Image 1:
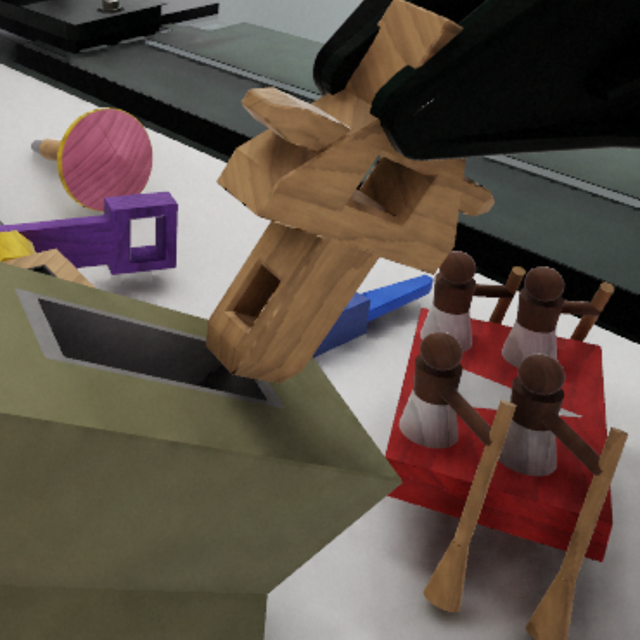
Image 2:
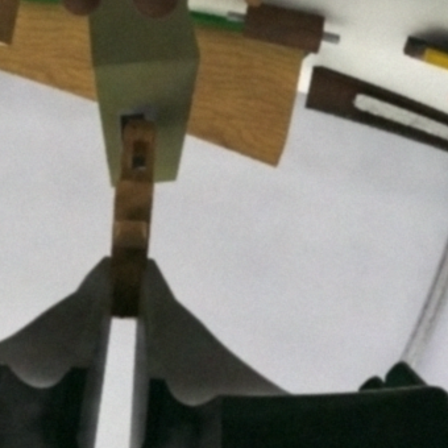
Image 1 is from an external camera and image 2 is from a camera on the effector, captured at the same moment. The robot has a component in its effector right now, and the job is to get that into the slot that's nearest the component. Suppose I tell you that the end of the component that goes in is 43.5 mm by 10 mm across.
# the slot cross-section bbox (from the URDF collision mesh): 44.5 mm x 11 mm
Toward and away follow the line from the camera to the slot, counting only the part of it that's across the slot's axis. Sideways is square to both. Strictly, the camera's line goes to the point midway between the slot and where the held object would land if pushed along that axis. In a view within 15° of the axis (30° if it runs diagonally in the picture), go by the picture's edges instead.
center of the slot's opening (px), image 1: (159, 352)
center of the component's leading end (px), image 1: (241, 365)
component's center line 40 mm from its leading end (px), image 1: (381, 153)
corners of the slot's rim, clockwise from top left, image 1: (36, 297), (234, 348), (268, 401), (63, 357)
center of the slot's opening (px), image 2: (137, 144)
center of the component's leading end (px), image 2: (141, 127)
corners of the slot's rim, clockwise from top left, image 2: (120, 115), (154, 111), (151, 166), (124, 169)
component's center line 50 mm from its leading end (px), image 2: (127, 282)
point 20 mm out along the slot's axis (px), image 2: (144, 196)
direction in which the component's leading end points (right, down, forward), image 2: [0.09, -0.94, 0.32]
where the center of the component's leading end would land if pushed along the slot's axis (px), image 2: (140, 121)
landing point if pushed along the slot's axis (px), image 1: (232, 374)

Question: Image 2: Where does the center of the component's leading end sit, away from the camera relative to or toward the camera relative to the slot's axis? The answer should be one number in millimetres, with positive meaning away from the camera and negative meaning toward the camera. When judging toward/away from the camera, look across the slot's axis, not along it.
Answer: -16.8

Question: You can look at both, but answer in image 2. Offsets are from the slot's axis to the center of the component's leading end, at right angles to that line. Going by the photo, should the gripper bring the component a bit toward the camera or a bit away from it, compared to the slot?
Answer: A bit away from the camera, 16.8 mm.

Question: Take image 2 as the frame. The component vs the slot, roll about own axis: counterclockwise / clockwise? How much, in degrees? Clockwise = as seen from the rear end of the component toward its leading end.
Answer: clockwise, 1°

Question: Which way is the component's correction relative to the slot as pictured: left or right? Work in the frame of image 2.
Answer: Left

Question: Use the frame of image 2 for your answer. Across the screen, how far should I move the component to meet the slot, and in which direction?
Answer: 2.0 mm to the left

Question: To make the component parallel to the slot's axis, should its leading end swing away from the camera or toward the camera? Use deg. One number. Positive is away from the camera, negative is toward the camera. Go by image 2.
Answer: +1

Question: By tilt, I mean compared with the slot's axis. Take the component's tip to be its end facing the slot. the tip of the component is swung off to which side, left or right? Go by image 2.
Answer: right

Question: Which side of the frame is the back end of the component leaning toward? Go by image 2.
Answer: Left

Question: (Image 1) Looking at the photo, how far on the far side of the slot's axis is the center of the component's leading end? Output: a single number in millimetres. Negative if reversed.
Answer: +13.5

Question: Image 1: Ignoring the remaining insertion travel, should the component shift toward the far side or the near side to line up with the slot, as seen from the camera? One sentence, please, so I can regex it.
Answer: It should shift toward the near side.
